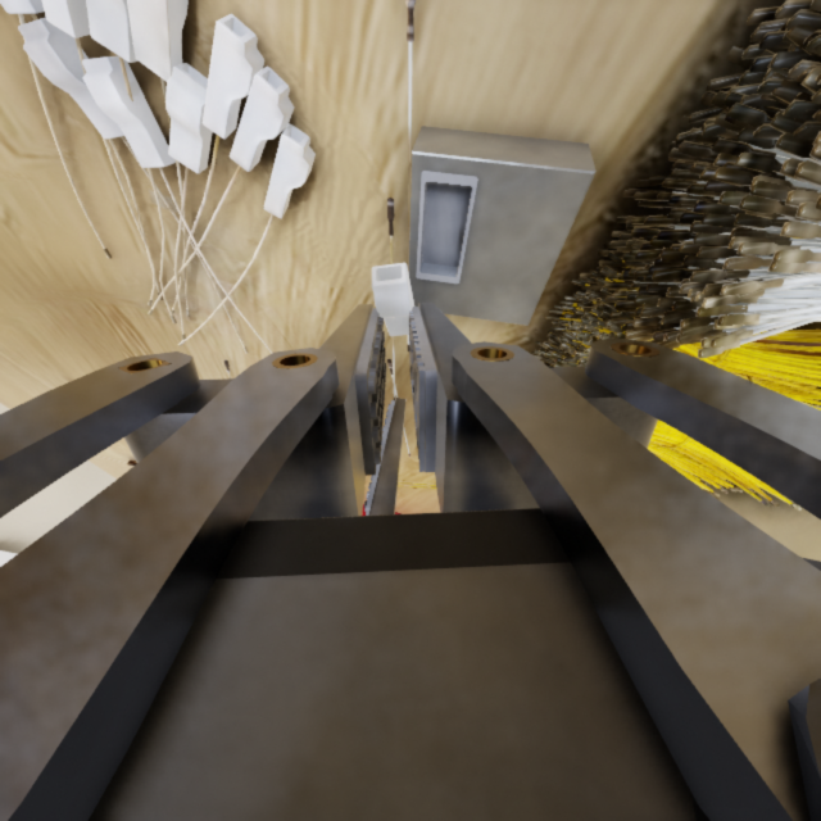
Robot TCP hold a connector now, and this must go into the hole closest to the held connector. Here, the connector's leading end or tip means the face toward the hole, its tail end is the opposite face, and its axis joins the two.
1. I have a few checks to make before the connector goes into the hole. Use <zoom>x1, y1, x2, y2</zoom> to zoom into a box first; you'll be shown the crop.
<zoom>300, 130, 580, 410</zoom>
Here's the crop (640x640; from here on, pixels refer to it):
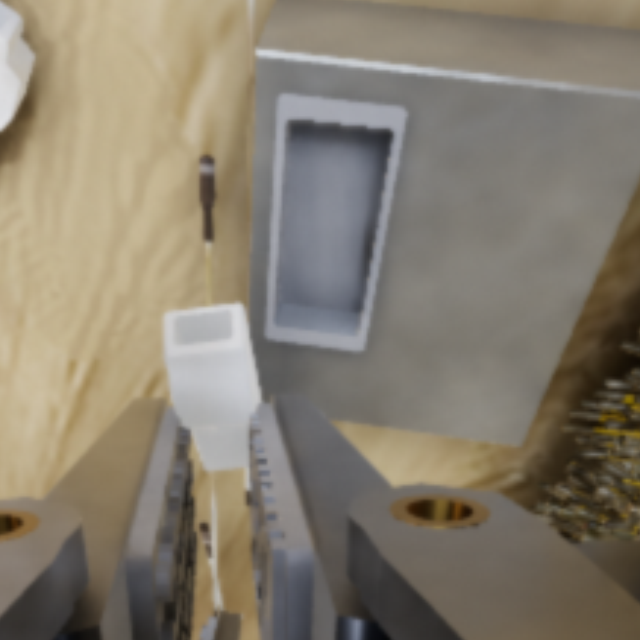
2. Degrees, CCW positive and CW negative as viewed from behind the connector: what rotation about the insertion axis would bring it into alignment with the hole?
-8.3°
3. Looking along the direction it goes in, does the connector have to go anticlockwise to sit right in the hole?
No
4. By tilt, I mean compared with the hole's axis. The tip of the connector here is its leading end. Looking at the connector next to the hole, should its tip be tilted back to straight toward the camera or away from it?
Its tip should be tilted back away from the camera.
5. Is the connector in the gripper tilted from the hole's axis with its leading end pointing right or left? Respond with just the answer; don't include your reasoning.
left
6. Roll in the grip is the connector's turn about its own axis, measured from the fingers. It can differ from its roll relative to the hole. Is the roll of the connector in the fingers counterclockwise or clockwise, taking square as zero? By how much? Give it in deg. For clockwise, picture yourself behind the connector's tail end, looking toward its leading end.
counterclockwise, 8.0°
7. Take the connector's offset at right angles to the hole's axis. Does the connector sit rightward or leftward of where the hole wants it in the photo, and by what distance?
Leftward, 10 mm
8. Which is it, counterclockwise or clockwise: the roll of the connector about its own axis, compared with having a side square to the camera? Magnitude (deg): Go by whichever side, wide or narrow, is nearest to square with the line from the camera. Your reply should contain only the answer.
counterclockwise, 8.3°
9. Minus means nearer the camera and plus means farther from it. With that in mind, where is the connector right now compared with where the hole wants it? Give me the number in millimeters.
+8 mm
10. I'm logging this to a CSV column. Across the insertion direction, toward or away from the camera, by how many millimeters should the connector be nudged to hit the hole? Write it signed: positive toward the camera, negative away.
8
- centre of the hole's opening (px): [326, 239]
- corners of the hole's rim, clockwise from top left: [286, 117], [394, 130], [358, 337], [273, 325]
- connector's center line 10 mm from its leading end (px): [223, 438]
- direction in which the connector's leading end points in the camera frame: [-0.04, -0.94, 0.33]
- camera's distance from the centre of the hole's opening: 12.8 cm
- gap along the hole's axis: 26 mm
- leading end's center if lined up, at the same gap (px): [303, 349]
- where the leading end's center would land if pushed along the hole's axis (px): [252, 268]
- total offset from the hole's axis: 12 mm
